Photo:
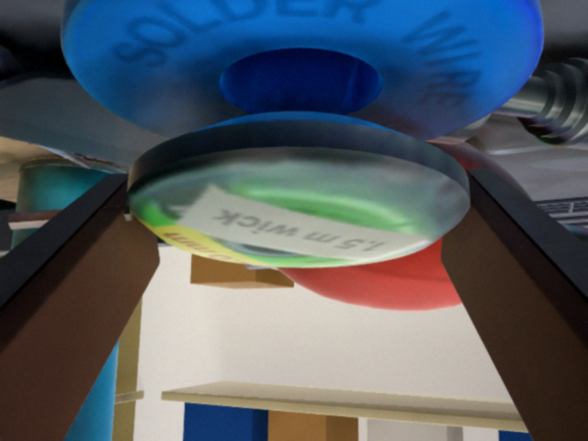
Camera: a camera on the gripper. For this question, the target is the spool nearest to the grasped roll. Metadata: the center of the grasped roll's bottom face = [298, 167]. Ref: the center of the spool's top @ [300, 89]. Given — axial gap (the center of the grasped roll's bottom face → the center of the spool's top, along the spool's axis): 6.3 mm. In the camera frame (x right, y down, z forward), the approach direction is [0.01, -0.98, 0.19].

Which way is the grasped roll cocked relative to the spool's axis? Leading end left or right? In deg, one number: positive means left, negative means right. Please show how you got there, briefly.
Leading end at [298, 167]
10 mm back along its center line: [297, 231]
If it were straight, that would be at [297, 232]
The difference has a component of 0.5 px left
At about 6.82 px/mm, that's 0.5 / 6.82 = 0.1 mm
Its rear end leans asin(0.1 / 10) = 1° that way, so its leading end points right
So: -1
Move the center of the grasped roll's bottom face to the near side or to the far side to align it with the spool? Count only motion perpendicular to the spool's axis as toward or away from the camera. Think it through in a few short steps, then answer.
Leading end at [298, 167], spool at [300, 89]
Gap along the axis ≈ 6.3 mm
Pushed straight on, it lands at [298, 128]
Its miss has a component of 37.8 px to the far side
Scale that way ≈ 2.84 px/mm
Offset = 37.8 / 2.84 = 13.3 mm
So: Near side
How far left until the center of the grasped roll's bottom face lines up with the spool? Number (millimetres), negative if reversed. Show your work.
Leading end at [298, 167], spool at [300, 89]
Gap along the axis ≈ 6.3 mm
Pushed straight on, it lands at [298, 128]
Its miss has a component of 2.0 px left
Scale that way ≈ 7.09 px/mm
Offset = 2.0 / 7.09 = 0.3 mm
So: -0.3
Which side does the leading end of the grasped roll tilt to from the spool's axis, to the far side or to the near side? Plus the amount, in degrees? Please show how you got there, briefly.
If it were straight, the grasped roll would be seen about 73° from end-on
It's seen about 67° from end-on
Its rear end leans 73 - 67 = 6° to the near side, so its leading end points to the far side
So: Far side, 6°
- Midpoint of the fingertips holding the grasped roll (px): [298, 220]
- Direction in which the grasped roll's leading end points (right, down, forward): [0.02, -0.95, 0.30]
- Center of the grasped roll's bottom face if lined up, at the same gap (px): [300, 136]
